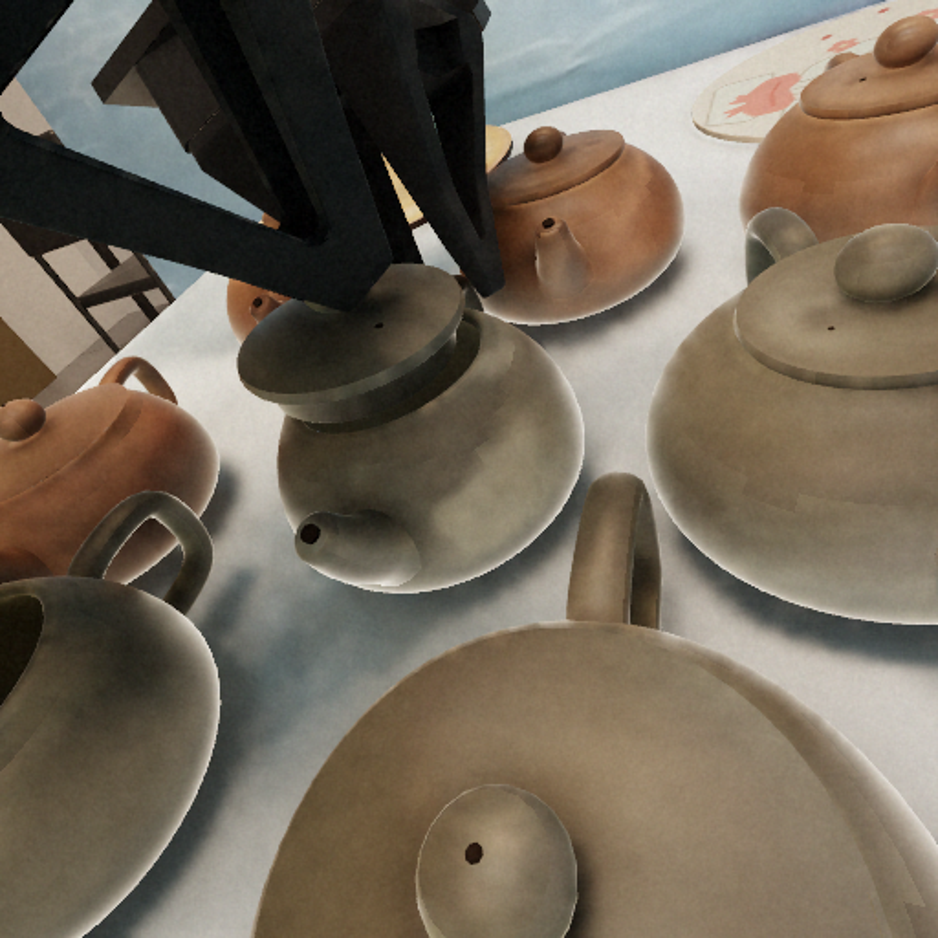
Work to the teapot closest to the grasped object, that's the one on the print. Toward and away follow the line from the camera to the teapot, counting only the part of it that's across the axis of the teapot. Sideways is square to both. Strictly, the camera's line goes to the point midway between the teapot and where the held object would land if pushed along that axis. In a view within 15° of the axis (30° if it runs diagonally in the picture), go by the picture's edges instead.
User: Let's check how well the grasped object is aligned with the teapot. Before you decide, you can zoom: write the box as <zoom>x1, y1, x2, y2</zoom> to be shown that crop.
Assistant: <zoom>160, 140, 570, 550</zoom>
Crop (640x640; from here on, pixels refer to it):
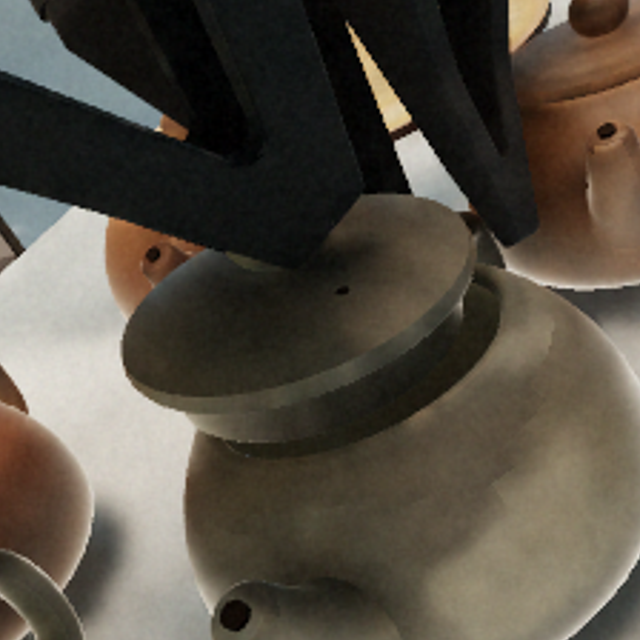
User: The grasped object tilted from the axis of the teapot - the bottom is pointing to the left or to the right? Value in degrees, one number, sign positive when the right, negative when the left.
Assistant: -5
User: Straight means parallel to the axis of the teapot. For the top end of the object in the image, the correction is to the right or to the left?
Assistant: left
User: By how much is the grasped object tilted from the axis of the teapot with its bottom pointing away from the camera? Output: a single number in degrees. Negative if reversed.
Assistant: 4
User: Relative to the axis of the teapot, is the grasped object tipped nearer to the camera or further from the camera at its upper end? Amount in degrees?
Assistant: 4° nearer
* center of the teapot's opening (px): (356, 353)
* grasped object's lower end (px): (321, 348)
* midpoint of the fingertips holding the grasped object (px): (299, 223)
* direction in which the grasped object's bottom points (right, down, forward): [0.24, 0.71, 0.66]
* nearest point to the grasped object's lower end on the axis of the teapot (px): (347, 337)
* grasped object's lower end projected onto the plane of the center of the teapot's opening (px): (329, 364)
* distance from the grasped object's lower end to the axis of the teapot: 4.3 mm
